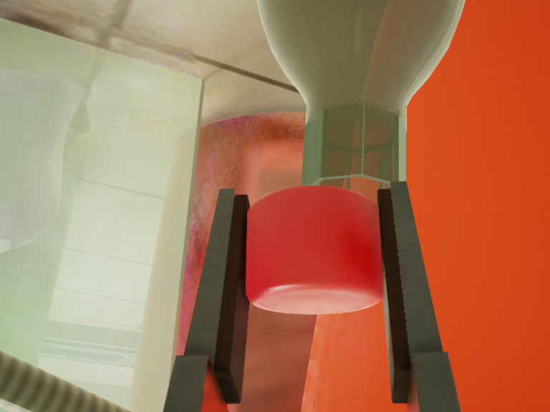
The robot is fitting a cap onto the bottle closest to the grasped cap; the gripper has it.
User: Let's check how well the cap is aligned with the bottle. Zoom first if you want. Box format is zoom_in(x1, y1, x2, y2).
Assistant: zoom_in(160, 30, 490, 360)
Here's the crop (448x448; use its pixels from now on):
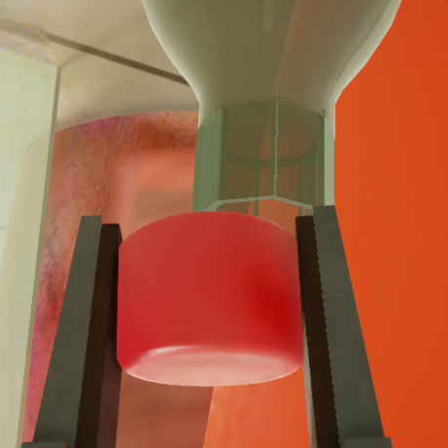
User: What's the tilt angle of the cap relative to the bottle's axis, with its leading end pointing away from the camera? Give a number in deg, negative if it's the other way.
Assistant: 0
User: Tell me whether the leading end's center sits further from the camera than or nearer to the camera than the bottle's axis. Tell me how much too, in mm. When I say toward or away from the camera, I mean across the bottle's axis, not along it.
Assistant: nearer, 4.9 mm
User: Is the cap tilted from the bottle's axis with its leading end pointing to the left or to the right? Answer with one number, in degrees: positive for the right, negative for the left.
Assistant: -4
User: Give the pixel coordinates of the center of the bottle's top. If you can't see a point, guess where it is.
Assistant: (263, 225)
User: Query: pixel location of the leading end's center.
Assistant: (208, 242)
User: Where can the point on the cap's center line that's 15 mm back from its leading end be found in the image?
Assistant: (209, 324)
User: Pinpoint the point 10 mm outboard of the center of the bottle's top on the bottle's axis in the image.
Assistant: (261, 277)
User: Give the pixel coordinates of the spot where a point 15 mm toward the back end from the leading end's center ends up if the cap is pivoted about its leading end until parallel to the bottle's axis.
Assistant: (203, 324)
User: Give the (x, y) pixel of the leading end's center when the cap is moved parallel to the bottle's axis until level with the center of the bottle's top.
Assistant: (210, 212)
